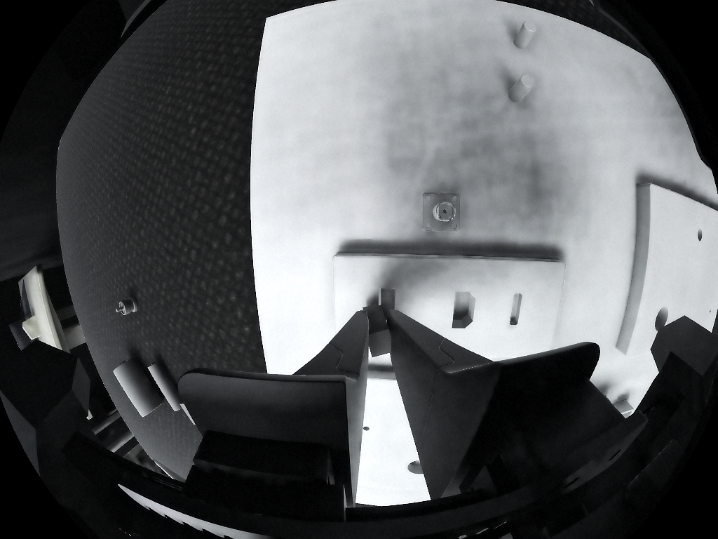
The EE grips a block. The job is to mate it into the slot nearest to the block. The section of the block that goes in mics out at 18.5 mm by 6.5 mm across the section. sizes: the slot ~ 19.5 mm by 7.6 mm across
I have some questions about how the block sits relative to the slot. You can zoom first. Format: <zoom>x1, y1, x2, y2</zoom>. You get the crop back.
<zoom>300, 270, 420, 390</zoom>
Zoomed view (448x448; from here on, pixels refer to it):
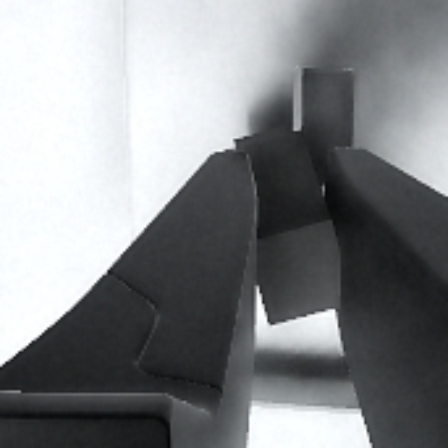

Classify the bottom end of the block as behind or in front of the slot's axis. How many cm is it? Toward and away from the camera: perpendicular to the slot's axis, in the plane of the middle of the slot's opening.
0.84 cm behind

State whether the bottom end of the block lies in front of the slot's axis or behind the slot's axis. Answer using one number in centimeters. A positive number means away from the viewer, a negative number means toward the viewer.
0.84

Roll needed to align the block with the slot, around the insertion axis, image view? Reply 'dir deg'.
cw 15

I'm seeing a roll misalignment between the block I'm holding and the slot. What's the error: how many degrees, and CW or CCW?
15° CCW

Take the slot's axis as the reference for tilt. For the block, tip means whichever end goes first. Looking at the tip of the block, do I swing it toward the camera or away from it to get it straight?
Toward

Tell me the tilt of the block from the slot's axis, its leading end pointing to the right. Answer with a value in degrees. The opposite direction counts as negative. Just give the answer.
-11

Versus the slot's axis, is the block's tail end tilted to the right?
yes

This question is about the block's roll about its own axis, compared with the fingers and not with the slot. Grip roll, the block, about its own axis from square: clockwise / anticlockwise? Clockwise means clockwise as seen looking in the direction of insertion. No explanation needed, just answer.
anticlockwise
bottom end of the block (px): (276, 200)
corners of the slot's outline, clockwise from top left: (293, 67), (354, 69), (349, 215), (291, 212)
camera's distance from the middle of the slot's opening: 12.4 cm
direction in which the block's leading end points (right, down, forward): [-0.04, -0.09, 1.00]
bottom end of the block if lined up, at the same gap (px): (320, 149)
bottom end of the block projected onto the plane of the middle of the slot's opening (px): (278, 193)
